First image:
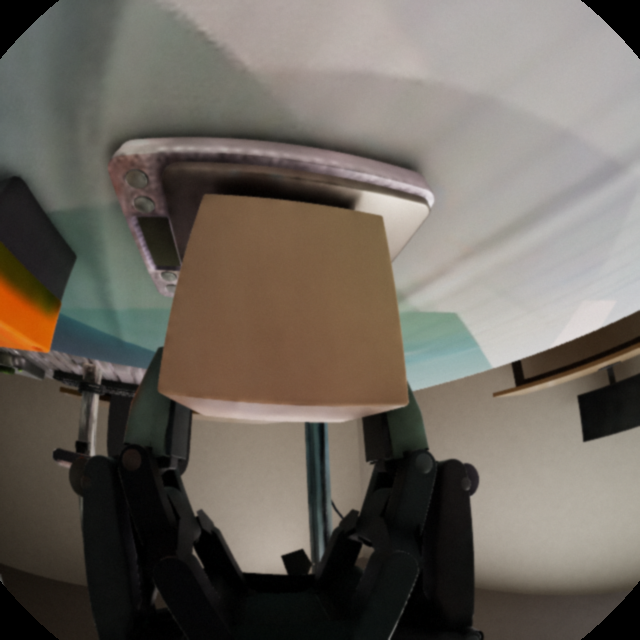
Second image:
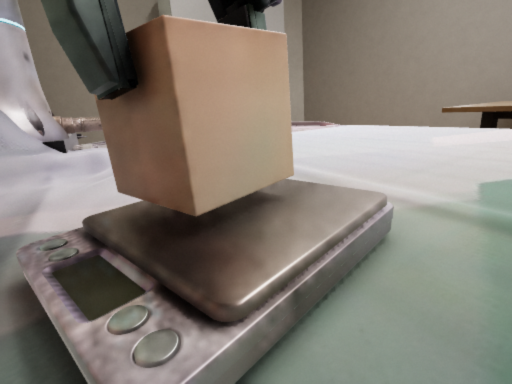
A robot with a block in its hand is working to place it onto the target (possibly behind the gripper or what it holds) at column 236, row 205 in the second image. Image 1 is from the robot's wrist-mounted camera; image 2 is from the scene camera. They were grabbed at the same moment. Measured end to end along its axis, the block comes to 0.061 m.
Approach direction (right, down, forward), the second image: [0.07, 0.96, 0.28]
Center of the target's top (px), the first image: [284, 263]
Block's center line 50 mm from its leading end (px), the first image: [279, 382]
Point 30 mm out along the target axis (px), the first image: [283, 323]
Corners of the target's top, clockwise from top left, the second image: [75, 218], [239, 171], [392, 192], [226, 314]

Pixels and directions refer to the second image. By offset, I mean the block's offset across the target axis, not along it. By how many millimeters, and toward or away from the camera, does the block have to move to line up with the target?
11.9 mm toward the camera.

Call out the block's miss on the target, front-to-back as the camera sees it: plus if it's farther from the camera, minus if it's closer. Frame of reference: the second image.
+11.9 mm
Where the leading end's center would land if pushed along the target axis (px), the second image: [208, 200]

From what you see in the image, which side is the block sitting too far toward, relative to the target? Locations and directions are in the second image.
The left

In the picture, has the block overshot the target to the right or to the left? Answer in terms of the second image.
It has overshot to the left.
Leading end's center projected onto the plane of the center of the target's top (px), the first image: [285, 239]
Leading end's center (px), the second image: [207, 184]

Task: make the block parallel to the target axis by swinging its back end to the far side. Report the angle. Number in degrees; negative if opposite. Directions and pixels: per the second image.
1

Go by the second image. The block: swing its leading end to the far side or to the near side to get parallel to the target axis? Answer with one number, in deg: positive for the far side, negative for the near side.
-1
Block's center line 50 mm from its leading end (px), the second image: [190, 70]

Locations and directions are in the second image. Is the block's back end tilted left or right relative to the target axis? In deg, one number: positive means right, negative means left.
-1

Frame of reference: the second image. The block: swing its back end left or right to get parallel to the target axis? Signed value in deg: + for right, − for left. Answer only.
1
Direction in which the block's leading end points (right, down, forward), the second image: [0.08, 0.95, 0.30]
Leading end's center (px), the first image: [285, 255]

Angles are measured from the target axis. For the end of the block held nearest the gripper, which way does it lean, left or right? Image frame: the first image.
left

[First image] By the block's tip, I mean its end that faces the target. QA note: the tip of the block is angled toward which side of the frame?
Right
